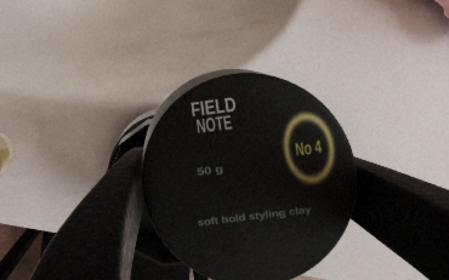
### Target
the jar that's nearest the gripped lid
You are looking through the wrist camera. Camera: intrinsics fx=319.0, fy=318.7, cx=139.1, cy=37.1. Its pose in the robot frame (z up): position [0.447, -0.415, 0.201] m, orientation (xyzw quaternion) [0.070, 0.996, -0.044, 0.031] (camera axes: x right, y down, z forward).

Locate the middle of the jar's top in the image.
(171, 192)
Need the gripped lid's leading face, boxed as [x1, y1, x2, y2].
[142, 68, 326, 251]
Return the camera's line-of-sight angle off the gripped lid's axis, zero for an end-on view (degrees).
24.2
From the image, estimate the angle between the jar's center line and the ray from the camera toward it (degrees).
21.2
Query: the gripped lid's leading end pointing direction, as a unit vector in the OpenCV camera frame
[0.03, 0.01, 1.00]
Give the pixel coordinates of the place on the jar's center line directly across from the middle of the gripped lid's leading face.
(173, 214)
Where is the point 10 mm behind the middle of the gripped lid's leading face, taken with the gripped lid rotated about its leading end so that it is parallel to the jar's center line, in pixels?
(240, 167)
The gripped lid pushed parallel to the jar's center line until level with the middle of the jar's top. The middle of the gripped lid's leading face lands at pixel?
(223, 145)
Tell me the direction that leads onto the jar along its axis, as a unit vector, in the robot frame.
[0.00, 0.00, -1.00]
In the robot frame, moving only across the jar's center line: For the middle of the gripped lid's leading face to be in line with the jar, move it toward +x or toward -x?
+x
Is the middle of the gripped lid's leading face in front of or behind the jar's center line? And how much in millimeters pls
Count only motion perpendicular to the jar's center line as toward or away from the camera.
13 mm in front
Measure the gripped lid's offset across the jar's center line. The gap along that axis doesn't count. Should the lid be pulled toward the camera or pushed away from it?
pushed
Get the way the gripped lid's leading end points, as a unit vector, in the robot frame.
[0.03, -0.07, -1.00]
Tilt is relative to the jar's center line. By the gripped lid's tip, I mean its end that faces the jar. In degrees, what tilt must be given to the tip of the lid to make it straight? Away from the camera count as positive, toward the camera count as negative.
+4.5°
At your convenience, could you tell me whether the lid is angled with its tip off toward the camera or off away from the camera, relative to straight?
Toward
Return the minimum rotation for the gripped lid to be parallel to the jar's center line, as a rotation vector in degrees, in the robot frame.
[4, 2, 0]
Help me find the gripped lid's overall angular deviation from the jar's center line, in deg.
4.5
